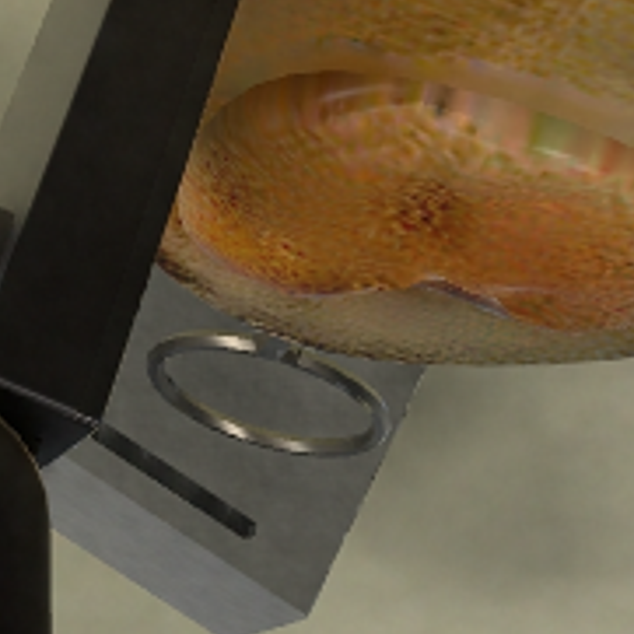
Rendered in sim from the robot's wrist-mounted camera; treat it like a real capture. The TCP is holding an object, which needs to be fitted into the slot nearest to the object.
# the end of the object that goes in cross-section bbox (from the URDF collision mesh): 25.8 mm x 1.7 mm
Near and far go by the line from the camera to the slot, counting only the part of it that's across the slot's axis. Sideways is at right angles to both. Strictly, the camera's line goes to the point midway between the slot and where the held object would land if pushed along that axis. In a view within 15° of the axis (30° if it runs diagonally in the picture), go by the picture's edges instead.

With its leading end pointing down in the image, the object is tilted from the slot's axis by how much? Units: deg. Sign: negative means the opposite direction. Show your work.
Leading end at [222, 427]
50 mm back along its center line: [434, 281]
If it were straight, that would be at [434, 295]
The difference has a component of 11.7 px up in the image
At about 12.12 px/mm, that's 11.7 / 12.12 = 1.0 mm
Its rear end leans asin(1.0 / 50) = 1° that way, so its leading end points down in the image
Answer: +1
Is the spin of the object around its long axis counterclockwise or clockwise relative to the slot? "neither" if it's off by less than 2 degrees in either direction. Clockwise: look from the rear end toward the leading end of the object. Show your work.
Across its leading end, its midline runs from [174, 407] to [269, 447]
Matched to the slot, that would run from [178, 398] to [266, 456]
So it's rolled about 11° counterclockwise
Answer: Counterclockwise
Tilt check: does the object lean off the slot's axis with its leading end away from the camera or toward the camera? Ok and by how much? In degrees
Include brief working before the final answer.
If it were straight, the object would be seen about 24° from end-on
It's seen about 25° from end-on
Its rear end leans 25 - 24 = 1° away from the camera, so its leading end points toward the camera
Answer: Toward, 1 degree
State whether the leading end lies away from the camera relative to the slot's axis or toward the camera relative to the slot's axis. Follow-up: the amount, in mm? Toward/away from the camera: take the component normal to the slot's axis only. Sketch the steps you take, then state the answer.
Leading end at [222, 427], slot at [160, 471]
Gap along the axis ≈ 13.1 mm
Pushed straight in, it lands at [181, 452]
Its miss has a component of 28.3 px away from the camera
Scale that way ≈ 8.14 px/mm
Offset = 28.3 / 8.14 = 3.5 mm
Answer: Away, 3.5 mm
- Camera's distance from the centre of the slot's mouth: 19.7 cm
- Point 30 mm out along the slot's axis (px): [257, 411]
